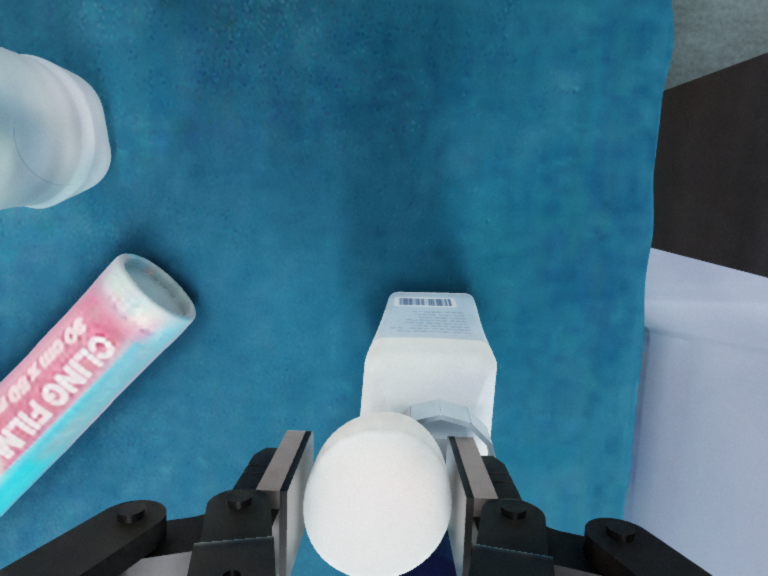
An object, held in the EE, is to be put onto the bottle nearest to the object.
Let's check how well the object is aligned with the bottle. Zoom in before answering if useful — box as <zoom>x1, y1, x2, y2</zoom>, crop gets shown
<zoom>150, 126, 600, 576</zoom>
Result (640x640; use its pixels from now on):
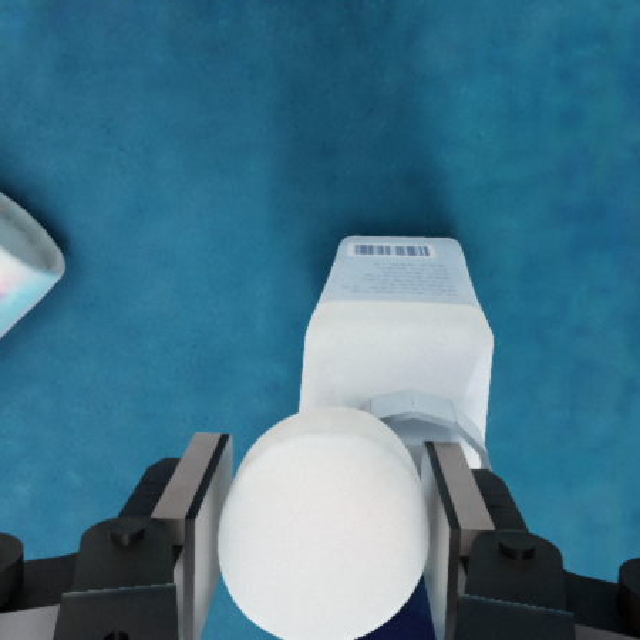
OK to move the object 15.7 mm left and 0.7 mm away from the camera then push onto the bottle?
Not yet. That move goes the wrong way. Swing the object's back end 10° away from the camera, pivoting on its leading end. Shift the object 15.7 mm right and 0.7 mm away from the camera. Then push it straight on.
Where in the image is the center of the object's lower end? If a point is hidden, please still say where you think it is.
(326,504)
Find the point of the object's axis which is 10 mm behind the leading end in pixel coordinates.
(324,525)
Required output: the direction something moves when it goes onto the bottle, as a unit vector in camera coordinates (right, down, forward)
[0.04, -0.18, 0.98]
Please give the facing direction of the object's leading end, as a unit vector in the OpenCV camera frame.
[0.02, -0.01, 1.00]
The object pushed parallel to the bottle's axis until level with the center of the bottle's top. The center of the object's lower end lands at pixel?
(327,487)
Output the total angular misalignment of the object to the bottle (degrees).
10
